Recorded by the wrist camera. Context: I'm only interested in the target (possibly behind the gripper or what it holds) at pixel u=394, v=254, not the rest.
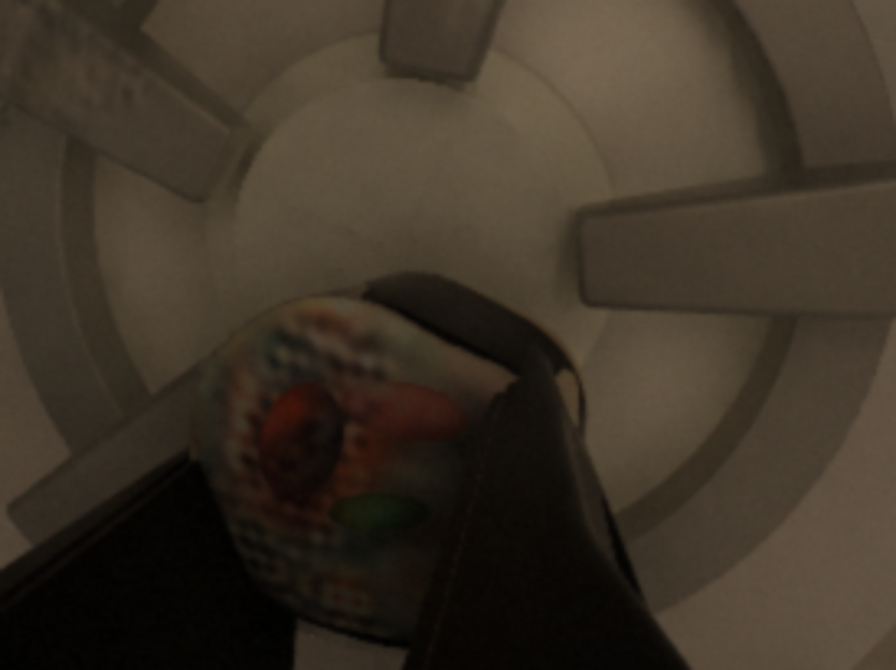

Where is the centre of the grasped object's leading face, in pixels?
(439, 417)
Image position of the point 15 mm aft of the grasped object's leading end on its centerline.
(410, 481)
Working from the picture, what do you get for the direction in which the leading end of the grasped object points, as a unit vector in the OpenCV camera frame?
[0.16, -0.19, 0.97]
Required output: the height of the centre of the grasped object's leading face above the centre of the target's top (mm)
16
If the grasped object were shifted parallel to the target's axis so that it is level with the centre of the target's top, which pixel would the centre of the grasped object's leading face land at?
(459, 369)
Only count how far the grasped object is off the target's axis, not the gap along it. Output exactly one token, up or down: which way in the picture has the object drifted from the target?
down
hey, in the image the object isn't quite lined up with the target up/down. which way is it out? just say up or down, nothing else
down
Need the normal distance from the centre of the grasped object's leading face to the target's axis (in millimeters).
17
